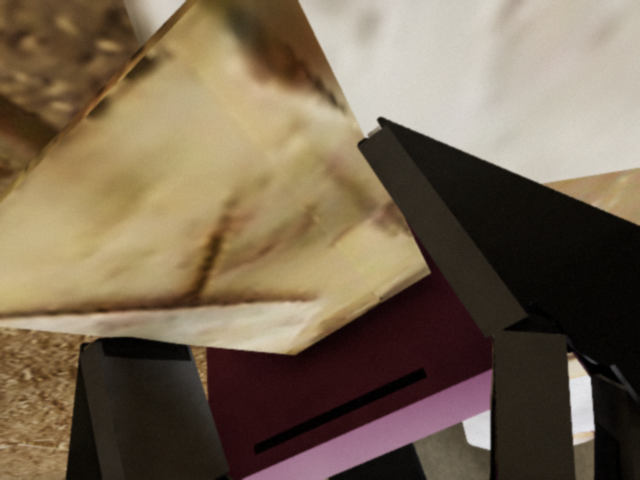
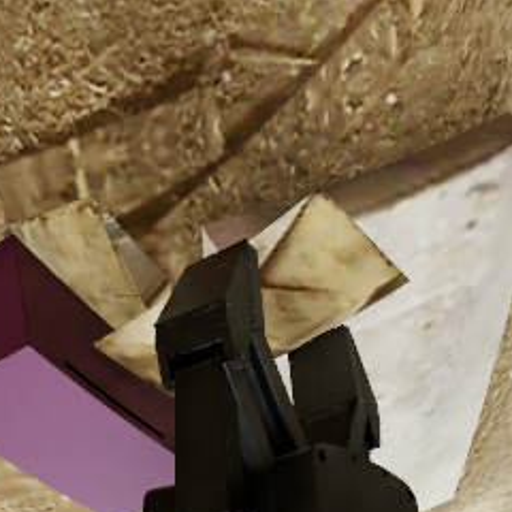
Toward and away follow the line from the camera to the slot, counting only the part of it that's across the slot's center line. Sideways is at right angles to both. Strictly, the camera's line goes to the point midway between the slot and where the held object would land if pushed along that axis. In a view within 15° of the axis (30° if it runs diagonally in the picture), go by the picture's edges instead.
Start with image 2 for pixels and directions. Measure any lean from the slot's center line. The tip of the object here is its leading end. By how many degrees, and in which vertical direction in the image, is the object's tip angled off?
5° up
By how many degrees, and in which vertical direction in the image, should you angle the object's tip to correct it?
5° down
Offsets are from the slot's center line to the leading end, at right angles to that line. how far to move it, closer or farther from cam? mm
closer, 34.1 mm
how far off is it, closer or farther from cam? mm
farther, 34.1 mm
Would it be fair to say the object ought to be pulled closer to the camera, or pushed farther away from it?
pulled
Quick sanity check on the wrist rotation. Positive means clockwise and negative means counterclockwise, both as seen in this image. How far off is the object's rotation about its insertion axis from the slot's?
-2°
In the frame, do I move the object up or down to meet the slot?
down
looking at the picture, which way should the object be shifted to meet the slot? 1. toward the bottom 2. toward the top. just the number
1
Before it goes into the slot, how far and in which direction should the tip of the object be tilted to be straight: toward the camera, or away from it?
11° toward the camera
